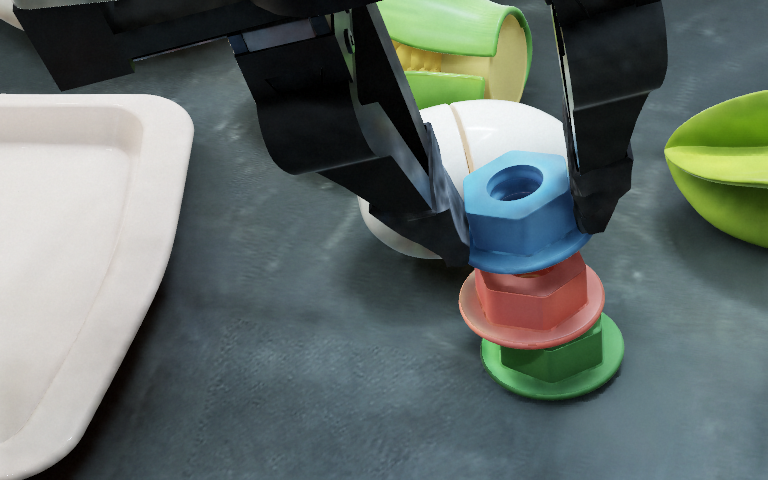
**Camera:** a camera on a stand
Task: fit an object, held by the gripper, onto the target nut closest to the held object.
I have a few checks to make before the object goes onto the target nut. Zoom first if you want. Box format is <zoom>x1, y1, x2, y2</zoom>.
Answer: <zoom>450, 170, 660, 380</zoom>
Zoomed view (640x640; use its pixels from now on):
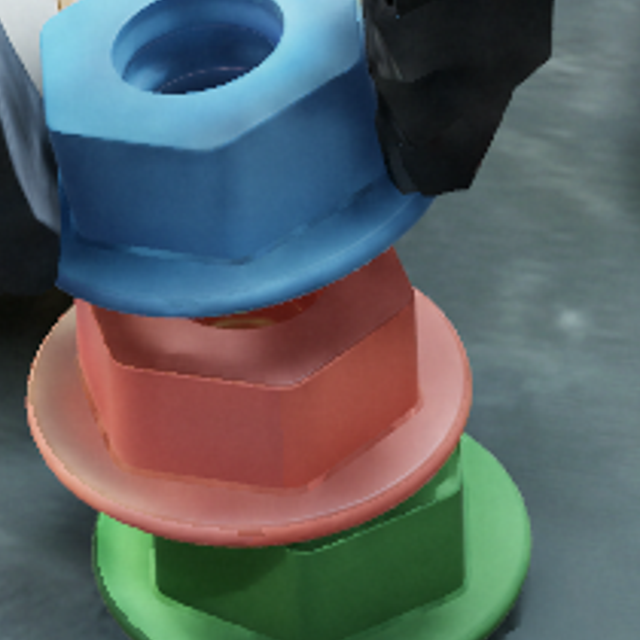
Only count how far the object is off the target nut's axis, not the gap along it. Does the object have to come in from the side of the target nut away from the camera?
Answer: Yes
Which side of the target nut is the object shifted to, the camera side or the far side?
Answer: The far side, 1.6 mm.
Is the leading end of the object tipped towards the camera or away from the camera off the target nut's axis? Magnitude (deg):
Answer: 2° towards
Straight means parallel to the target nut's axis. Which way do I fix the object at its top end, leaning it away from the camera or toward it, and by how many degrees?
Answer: Toward the camera, 2°
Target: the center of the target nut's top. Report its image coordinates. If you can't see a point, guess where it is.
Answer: (243, 272)
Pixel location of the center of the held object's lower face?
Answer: (235, 175)
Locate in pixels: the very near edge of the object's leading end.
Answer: (242, 320)
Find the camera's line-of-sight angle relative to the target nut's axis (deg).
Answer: 50
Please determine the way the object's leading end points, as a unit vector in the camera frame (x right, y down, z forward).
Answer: [0.26, 0.77, 0.59]
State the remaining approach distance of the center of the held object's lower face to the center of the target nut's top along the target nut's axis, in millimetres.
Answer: 8.2 mm
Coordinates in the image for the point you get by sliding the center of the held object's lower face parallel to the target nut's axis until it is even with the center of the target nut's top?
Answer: (240, 259)
